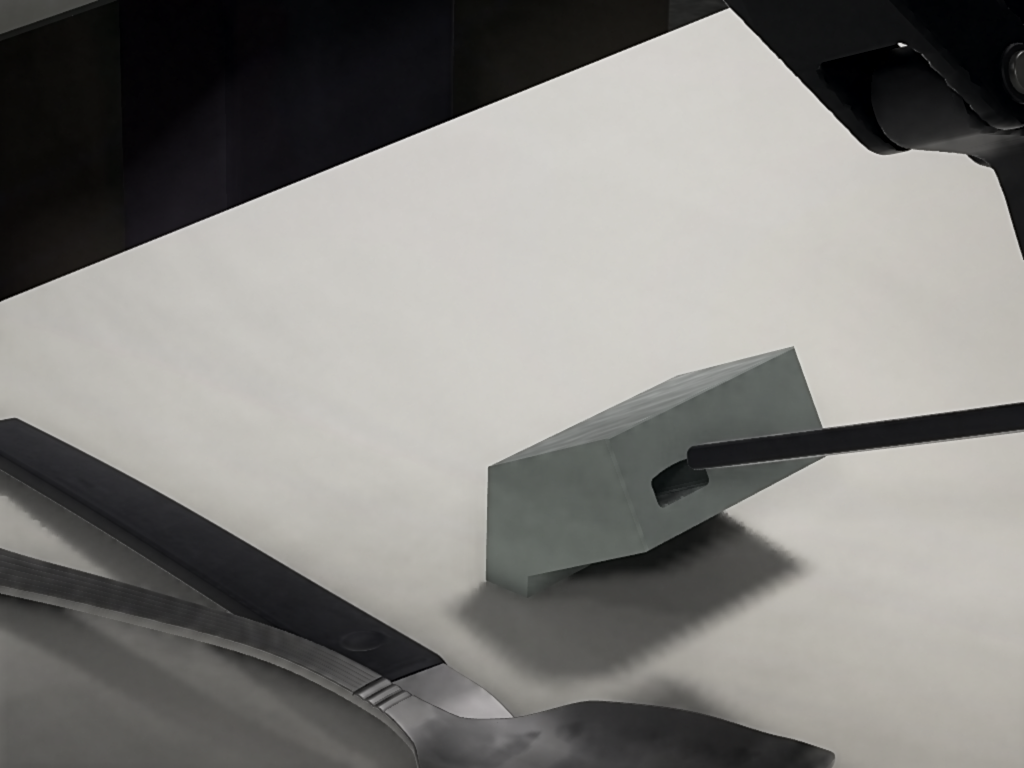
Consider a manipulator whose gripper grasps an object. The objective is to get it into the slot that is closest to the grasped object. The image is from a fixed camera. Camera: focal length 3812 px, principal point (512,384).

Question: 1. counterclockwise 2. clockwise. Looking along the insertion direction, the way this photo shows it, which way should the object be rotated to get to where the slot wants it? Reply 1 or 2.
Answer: 1

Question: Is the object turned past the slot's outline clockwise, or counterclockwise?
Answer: clockwise

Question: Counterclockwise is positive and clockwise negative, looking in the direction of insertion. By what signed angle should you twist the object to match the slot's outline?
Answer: +15°

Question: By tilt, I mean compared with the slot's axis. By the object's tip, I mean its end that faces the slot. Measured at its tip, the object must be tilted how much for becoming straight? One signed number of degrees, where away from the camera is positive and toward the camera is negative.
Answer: -3°

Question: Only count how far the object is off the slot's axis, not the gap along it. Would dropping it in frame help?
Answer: Yes

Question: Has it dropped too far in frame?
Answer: No

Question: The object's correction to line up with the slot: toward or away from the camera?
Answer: Away

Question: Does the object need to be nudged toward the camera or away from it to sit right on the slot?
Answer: Away from it

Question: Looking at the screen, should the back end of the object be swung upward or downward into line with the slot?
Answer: upward

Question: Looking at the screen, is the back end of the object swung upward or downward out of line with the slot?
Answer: downward

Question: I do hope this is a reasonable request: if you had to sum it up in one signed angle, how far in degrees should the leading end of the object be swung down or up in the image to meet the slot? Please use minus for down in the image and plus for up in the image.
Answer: -4°
